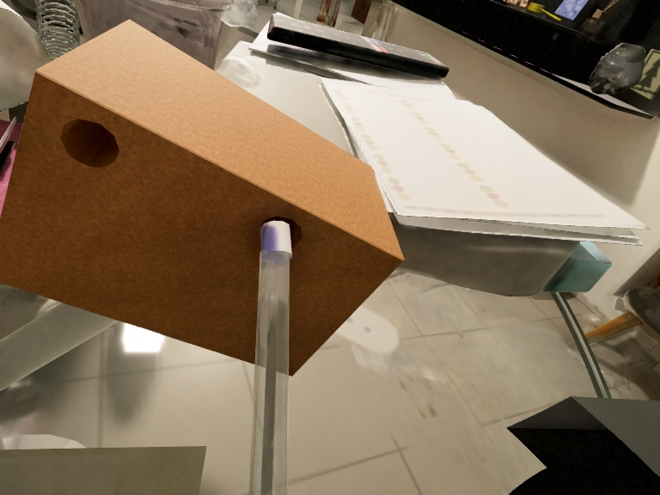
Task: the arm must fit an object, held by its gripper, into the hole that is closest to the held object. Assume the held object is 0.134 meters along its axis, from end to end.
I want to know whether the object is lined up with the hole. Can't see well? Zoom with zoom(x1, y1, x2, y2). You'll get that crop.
zoom(170, 150, 380, 360)
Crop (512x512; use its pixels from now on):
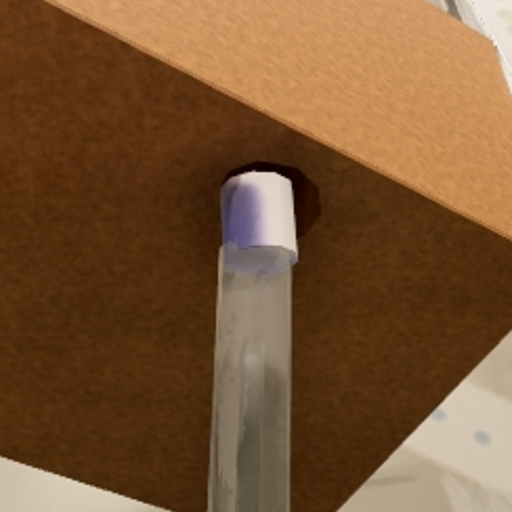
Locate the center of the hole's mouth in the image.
(268, 203)
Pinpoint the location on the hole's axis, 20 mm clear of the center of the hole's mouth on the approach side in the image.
(264, 322)
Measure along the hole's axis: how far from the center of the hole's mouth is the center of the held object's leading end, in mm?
3 mm
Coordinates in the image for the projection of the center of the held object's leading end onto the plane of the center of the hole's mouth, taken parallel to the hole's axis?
(257, 173)
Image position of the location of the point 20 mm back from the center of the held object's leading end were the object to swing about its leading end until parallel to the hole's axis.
(251, 308)
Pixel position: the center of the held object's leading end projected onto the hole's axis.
(267, 217)
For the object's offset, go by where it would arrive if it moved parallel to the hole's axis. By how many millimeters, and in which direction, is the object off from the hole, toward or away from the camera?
4 mm toward the camera
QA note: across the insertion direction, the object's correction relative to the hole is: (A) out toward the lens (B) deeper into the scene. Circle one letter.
B
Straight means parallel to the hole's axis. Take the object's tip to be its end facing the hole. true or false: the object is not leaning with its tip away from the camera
true
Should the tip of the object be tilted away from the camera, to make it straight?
Yes
